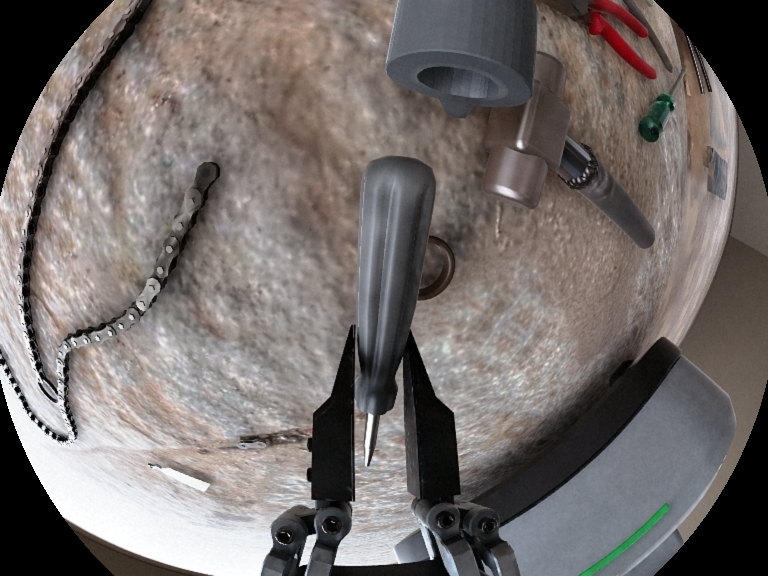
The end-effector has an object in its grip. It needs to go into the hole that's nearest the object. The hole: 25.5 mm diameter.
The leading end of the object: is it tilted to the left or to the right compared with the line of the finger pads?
Right
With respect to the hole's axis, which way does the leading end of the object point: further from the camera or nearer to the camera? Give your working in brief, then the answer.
If it were straight, the object would be seen about 87° from end-on
It's seen about 84° from end-on
Its rear end leans 87 - 84 = 3° nearer to the camera, so its leading end points further from the camera
So: Further
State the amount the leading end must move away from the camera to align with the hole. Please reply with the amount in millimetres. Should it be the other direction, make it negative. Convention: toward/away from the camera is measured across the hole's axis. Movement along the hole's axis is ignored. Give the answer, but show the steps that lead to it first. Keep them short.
Leading end at [401, 157], hole at [458, 83]
Gap along the axis ≈ 27.9 mm
Pushed straight in, it lands at [416, 69]
Its miss has a component of 6.4 px nearer to the camera
Scale that way ≈ 1.13 px/mm
Offset = 6.4 / 1.13 = 5.7 mm
So: +5.7
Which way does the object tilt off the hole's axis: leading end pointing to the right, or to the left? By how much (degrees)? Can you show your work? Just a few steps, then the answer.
Leading end at [401, 157]
50 mm back along its center line: [384, 316]
If it were straight, that would be at [376, 312]
The difference has a component of 8.3 px to the right
At about 2.99 px/mm, that's 8.3 / 2.99 = 2.8 mm
Its rear end leans asin(2.8 / 50) = 3° that way, so its leading end points to the left
So: 3° left
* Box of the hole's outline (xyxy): [416, 66, 499, 97]
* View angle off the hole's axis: 69°
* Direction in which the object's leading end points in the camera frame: [0.10, -0.92, -0.37]
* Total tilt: 4°
